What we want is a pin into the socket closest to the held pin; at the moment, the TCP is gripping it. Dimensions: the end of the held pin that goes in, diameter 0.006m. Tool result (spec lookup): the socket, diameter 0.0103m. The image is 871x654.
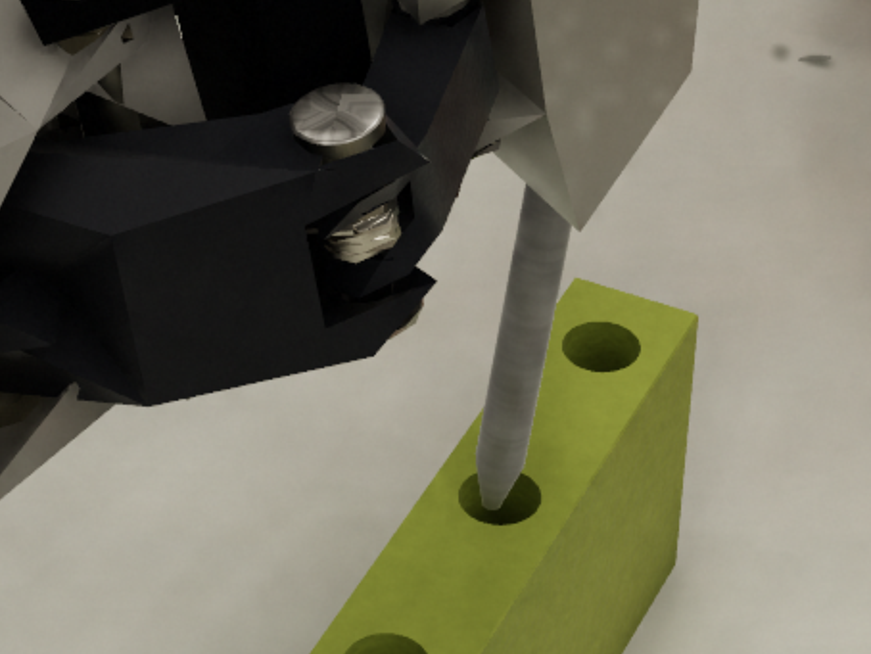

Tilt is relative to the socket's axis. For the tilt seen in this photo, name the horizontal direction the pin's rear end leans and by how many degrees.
Right, 7°
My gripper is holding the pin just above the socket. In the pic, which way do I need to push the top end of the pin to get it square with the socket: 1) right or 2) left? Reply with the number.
2
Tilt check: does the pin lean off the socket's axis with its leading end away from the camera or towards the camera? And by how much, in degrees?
towards, 6°
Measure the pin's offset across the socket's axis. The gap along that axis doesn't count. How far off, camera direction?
7.9 mm too close to the camera.
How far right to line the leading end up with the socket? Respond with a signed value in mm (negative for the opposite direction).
1.0
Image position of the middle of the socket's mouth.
(499, 496)
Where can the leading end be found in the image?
(490, 506)
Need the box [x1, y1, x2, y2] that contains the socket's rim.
[458, 468, 541, 525]
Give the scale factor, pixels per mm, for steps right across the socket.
8.1
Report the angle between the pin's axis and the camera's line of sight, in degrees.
53°
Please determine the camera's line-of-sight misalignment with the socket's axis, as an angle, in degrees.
47°
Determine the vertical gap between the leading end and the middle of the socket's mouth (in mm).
5.7 mm
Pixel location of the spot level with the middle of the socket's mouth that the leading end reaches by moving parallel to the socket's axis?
(489, 540)
